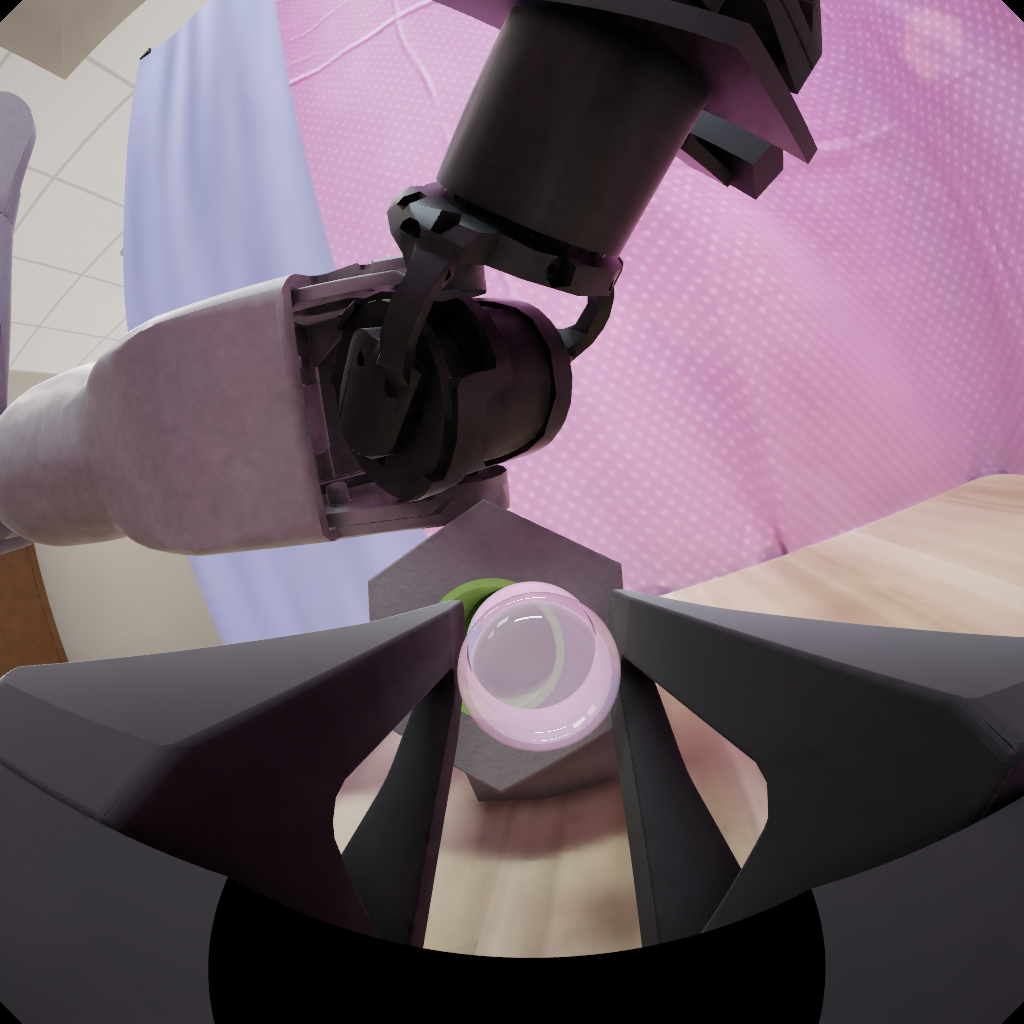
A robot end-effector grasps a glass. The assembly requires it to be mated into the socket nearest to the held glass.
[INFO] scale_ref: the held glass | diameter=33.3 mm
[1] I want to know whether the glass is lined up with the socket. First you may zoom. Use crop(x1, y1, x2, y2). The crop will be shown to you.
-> crop(300, 500, 710, 910)
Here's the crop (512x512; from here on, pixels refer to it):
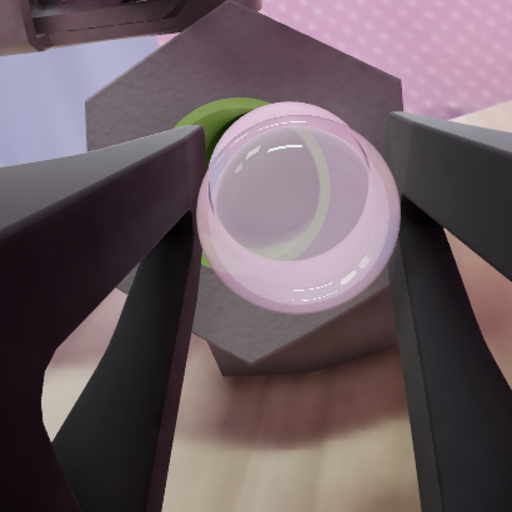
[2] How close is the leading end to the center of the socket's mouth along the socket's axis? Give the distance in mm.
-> Can't tell exactly when looking along the axis: about 0 to 11 mm. A side view would settle it.
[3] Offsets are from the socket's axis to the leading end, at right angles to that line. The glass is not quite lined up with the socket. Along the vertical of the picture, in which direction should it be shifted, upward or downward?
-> Downward
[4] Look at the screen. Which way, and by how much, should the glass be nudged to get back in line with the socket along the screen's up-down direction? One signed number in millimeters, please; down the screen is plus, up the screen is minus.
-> +2 mm
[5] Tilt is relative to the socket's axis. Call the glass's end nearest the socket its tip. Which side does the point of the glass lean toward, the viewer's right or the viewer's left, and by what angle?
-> The viewer's left, 8°
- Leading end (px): (289, 183)
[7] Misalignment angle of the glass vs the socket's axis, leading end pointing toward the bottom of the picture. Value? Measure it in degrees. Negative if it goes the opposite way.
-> 2
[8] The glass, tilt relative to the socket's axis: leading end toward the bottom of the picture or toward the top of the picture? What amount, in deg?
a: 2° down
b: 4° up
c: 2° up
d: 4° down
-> a
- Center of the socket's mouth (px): (239, 187)
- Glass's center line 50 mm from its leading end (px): (295, 214)
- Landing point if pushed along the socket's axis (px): (291, 181)
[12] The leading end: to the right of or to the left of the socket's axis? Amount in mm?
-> Right, 11 mm
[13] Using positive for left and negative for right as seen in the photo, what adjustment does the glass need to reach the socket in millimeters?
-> +11 mm
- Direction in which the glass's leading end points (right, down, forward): [0.02, 0.20, 0.98]
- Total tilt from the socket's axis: 9°
